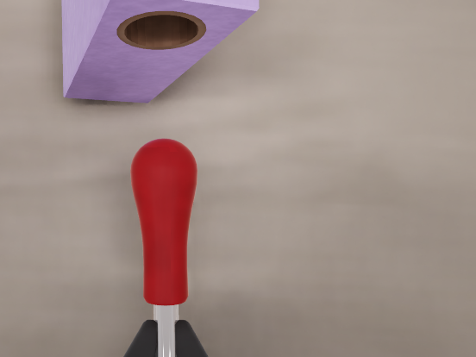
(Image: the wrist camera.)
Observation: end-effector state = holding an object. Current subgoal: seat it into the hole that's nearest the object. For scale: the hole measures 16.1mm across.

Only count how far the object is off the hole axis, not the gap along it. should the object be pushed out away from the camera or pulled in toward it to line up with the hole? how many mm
pulled in toward the camera, 5 mm

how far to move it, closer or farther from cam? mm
closer, 5 mm

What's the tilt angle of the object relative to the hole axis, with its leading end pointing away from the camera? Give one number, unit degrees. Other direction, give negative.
-6.7

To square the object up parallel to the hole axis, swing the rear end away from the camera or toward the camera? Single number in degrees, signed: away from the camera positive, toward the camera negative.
-6.7

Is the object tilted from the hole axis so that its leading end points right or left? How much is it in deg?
0.4° right
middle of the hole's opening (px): [161, 32]
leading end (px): [163, 138]
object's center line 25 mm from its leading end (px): [165, 246]
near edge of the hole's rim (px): [160, 14]
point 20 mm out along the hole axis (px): [163, 123]
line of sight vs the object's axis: 86.1°
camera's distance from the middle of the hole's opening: 10.2 cm
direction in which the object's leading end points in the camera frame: [-0.02, -1.00, -0.10]
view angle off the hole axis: 66.5°
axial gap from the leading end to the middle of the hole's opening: 22 mm
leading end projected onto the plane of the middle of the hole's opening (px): [161, 41]
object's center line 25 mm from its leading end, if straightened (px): [165, 248]
